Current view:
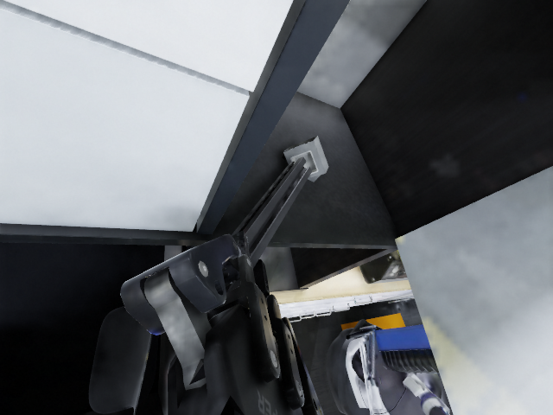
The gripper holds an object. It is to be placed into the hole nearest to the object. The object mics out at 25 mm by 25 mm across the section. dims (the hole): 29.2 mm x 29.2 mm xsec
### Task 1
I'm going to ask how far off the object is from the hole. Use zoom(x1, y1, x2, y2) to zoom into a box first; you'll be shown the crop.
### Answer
zoom(250, 130, 350, 230)
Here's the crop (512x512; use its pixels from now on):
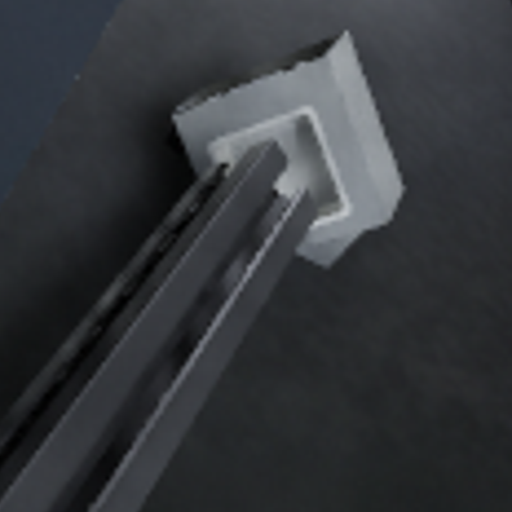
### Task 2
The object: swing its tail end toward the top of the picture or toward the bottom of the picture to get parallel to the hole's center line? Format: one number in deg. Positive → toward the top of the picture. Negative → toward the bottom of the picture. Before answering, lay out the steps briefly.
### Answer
Leading end at (259, 193)
50 mm back along its center line: (194, 285)
If it were straight, that would be at (207, 259)
The difference has a component of 29.1 px toward the bottom of the picture
At about 3.9 px/mm, that's 29.1 / 3.9 = 7.5 mm
Its tail end leans asin(7.5 / 50) = 9° that way, so its leading end points toward the top of the picture
So: 9
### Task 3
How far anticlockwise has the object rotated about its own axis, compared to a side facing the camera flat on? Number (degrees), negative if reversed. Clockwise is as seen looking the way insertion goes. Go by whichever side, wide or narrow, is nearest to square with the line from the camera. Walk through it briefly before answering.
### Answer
Across its leading end, its midline runs from (235, 154) to (283, 231)
Square to the camera, that would run from (222, 166) to (297, 220)
So it's rolled about 25° clockwise
So: -25
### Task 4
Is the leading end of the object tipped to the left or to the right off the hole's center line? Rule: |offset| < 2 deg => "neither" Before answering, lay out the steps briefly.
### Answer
Leading end at (259, 193)
50 mm back along its center line: (194, 285)
If it were straight, that would be at (207, 259)
The difference has a component of 13.1 px to the left
At about 4.07 px/mm, that's 13.1 / 4.07 = 3.2 mm
Its tail end leans asin(3.2 / 50) = 4° that way, so its leading end points to the right
So: Right
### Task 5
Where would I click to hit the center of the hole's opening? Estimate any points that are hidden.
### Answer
(278, 178)
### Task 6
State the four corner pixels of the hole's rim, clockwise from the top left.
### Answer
(213, 147), (308, 112), (345, 210), (251, 240)
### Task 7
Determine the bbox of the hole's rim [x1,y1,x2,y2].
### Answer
[213, 112, 345, 240]
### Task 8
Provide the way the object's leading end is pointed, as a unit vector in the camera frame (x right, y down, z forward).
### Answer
[0.39, -0.57, 0.72]
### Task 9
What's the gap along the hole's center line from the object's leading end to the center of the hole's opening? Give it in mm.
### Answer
Hard to tell from this far: roughly 0 to 22 mm. A closer look would help.
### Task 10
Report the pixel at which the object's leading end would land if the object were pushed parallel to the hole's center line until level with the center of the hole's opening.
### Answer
(272, 177)
